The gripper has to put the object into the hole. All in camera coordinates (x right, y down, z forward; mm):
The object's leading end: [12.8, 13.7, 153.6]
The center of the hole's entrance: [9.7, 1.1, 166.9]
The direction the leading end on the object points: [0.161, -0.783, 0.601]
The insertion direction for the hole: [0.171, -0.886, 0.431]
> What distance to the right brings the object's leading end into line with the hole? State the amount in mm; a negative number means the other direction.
-6.0
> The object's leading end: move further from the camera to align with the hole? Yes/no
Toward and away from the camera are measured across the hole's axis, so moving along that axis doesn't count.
yes
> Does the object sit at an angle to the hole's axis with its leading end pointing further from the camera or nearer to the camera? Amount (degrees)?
further, 11.4 degrees
